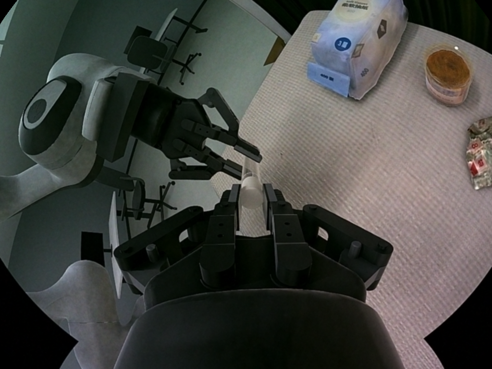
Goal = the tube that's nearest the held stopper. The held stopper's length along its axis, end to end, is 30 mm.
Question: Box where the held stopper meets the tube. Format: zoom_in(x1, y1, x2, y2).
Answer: zoom_in(190, 120, 290, 220)
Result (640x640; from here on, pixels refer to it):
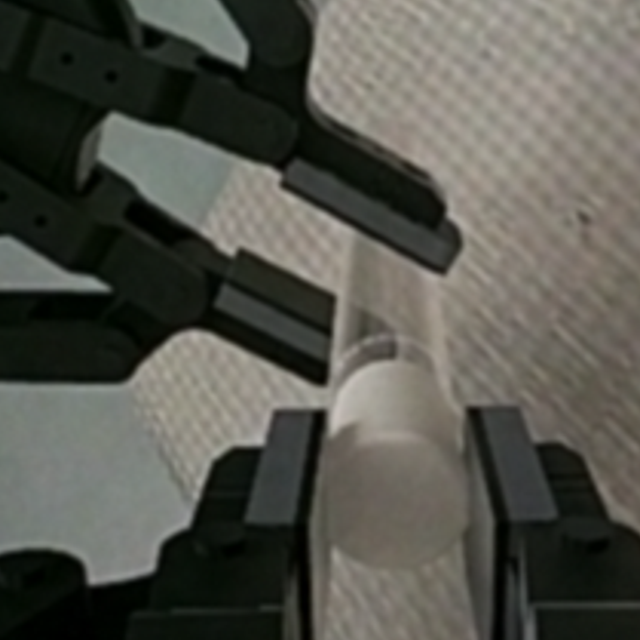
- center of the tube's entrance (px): [389, 393]
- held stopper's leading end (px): [391, 410]
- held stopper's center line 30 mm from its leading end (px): [394, 506]
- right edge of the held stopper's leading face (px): [448, 409]
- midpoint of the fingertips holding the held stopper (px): [398, 501]
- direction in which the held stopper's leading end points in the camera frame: [0.01, -0.39, 0.92]
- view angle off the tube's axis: 23°
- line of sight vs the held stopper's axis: 23°
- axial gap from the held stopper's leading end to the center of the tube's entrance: 23.8 mm
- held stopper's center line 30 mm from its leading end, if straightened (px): [393, 508]
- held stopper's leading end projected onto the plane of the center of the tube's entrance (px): [390, 351]
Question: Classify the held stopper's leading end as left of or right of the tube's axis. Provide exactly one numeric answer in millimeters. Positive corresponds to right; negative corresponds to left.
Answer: 0.3
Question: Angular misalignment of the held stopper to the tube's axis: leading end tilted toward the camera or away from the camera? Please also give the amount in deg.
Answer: 0°
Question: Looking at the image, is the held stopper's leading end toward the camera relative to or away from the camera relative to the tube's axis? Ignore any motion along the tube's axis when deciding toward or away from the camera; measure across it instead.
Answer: toward
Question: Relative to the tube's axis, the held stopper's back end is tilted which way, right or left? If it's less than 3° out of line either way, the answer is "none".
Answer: none
